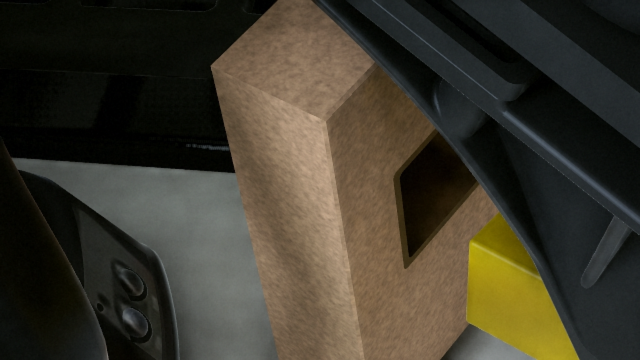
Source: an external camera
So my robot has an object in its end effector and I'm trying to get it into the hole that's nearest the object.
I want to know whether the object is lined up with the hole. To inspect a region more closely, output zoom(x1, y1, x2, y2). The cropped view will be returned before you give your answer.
zoom(280, 0, 640, 360)
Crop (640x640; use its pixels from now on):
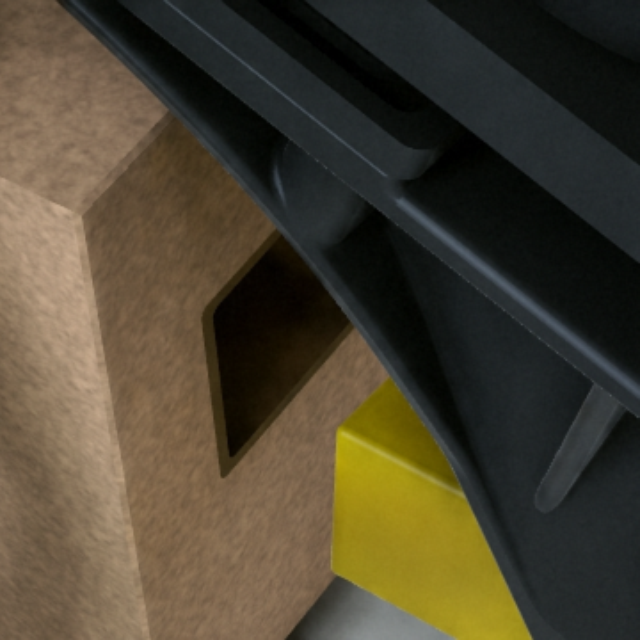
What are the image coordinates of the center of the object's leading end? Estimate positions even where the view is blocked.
(391, 439)
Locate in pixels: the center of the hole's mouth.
(290, 310)
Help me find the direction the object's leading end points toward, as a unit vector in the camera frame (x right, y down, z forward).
[-0.78, -0.41, 0.47]
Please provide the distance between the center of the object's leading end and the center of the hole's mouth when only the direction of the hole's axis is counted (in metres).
0.0203
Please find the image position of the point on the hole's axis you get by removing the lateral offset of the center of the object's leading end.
(420, 372)
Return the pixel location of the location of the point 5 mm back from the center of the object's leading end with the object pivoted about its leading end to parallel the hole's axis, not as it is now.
(424, 455)
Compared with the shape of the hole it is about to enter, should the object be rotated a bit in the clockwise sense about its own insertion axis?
No
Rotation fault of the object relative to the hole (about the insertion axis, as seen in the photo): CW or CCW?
CW
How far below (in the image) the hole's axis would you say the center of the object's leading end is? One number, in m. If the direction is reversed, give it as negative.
+0.0094
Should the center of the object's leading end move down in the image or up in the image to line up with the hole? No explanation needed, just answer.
Up
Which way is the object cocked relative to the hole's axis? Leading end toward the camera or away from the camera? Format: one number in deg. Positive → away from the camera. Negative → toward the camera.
+0.7
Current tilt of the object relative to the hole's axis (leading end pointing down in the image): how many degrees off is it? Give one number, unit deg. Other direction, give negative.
-0.6
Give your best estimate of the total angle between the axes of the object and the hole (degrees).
0.9
